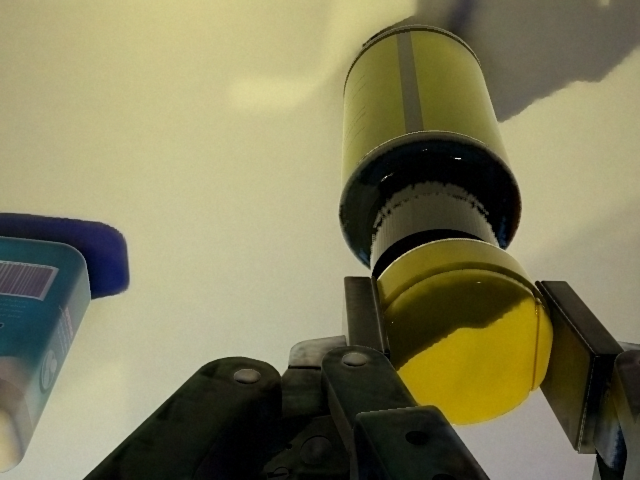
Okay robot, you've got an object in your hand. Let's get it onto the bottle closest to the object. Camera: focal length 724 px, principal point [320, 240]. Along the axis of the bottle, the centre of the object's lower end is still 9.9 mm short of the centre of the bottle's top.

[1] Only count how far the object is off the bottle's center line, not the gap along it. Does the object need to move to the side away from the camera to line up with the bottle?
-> No

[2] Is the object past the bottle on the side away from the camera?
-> Yes

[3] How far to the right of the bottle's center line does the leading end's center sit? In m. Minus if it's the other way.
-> 0.0021

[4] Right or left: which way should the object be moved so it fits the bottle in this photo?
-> left

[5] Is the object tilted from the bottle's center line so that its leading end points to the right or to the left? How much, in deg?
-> 6 degrees left

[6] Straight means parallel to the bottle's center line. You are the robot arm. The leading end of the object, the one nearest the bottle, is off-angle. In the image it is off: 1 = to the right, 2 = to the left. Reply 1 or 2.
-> 2

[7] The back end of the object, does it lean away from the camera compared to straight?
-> No

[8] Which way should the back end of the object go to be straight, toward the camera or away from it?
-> Away from the camera, by 10°.

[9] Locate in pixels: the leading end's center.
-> [450, 313]

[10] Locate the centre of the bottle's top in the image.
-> [437, 282]

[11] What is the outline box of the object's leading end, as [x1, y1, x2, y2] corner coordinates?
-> [365, 238, 535, 381]

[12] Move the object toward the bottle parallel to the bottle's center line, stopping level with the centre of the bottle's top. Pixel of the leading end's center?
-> [446, 286]
